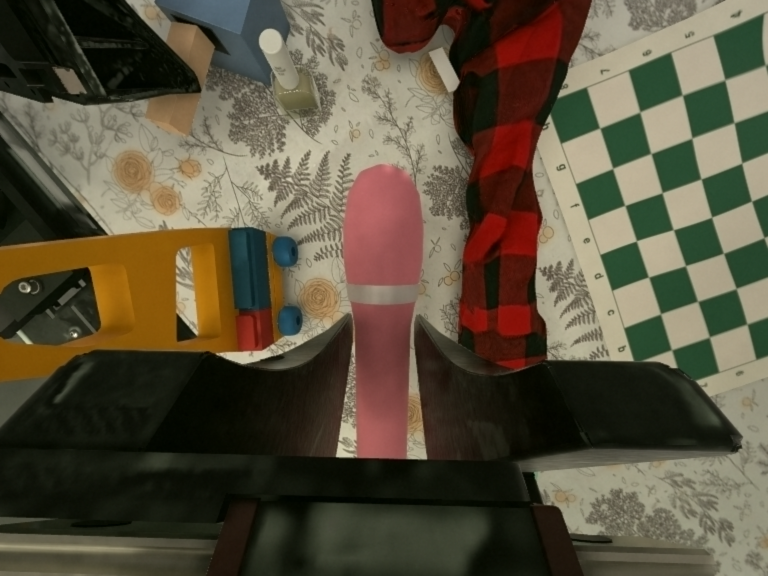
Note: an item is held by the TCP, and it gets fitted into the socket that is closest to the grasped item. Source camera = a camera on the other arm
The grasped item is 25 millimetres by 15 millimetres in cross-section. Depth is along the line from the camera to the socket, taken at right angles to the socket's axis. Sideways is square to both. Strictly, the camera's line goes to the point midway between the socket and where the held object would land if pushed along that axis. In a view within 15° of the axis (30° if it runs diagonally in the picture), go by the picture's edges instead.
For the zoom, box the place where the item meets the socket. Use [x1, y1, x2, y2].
[60, 0, 280, 220]
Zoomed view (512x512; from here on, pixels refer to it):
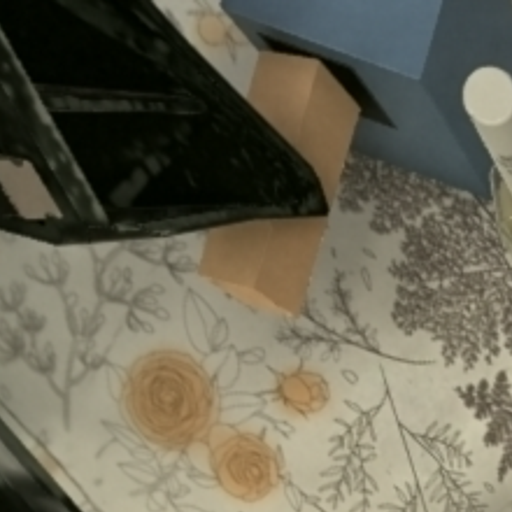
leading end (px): x=312, y=79
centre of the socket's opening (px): x=331, y=83
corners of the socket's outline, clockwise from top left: x=262, y=36, x=350, y=68, x=392, y=126, x=313, y=97
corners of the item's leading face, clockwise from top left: x=259, y=49, x=319, y=58, x=361, y=108, x=305, y=98
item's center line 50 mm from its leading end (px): x=269, y=225
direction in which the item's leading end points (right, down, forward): [0.33, -0.94, -0.05]
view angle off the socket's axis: 65 degrees
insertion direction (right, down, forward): [0.33, -0.94, -0.07]
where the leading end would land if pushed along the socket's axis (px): x=313, y=73
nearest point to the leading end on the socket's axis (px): x=329, y=89

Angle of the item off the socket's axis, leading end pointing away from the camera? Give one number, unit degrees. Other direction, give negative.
1

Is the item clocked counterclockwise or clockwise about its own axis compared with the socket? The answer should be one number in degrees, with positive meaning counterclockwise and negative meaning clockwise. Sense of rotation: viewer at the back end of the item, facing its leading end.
11

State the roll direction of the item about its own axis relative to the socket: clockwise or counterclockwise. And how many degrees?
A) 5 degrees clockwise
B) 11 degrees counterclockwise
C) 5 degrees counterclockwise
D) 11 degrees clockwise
B

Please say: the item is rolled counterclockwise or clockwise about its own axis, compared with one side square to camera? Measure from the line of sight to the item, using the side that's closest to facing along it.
clockwise

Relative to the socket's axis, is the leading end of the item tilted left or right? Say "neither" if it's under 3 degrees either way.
neither
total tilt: 1 degree
